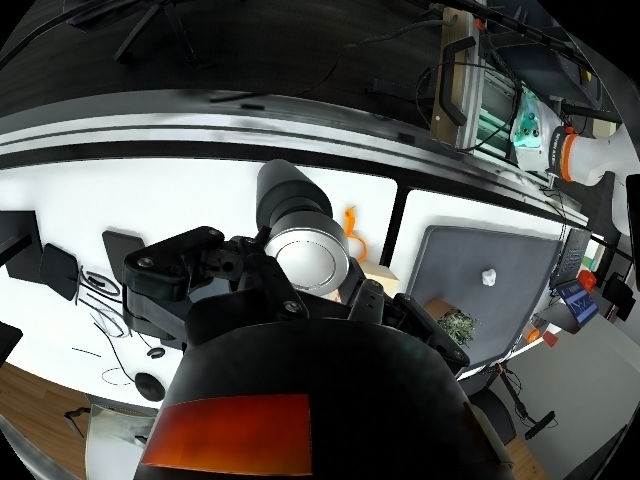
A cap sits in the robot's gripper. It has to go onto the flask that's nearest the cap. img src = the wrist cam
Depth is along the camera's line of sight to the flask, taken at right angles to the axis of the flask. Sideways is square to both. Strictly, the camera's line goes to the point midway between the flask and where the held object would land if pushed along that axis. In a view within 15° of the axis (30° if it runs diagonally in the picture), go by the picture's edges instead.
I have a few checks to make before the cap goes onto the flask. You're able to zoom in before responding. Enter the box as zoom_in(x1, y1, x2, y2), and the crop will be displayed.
zoom_in(220, 180, 370, 330)
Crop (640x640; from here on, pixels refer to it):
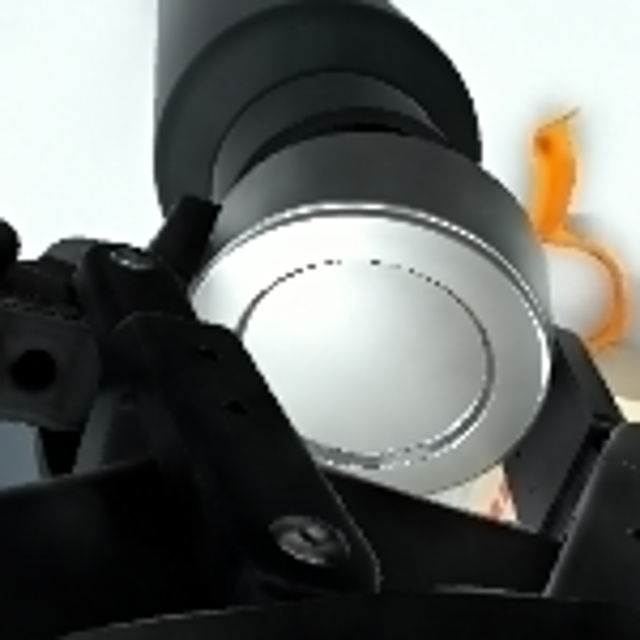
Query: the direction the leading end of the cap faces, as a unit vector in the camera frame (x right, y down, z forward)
[0.04, -0.54, 0.84]
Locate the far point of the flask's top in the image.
(400, 345)
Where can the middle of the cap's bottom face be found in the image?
(374, 286)
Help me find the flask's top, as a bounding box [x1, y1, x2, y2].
[218, 106, 482, 357]
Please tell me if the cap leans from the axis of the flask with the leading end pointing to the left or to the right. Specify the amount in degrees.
Right, 17.9 deg
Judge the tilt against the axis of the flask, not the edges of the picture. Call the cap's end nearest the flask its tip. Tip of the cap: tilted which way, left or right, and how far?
17.9° to the right
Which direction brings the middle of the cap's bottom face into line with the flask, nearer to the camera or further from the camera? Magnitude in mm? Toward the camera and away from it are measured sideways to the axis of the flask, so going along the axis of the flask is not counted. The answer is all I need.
Further, 0.3 mm
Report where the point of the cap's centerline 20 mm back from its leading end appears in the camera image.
(363, 363)
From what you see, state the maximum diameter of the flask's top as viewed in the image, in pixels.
267 px
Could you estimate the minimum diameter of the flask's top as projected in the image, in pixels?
243 px
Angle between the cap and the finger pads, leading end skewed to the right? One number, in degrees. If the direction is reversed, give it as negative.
0.1
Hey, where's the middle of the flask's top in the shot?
(352, 237)
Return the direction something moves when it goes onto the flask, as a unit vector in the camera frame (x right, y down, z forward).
[-0.23, -0.39, 0.89]
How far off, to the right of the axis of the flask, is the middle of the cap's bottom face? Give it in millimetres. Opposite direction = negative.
0.0
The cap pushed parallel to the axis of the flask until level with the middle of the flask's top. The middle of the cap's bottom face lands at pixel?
(351, 236)
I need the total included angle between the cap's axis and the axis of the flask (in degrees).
18.3 deg
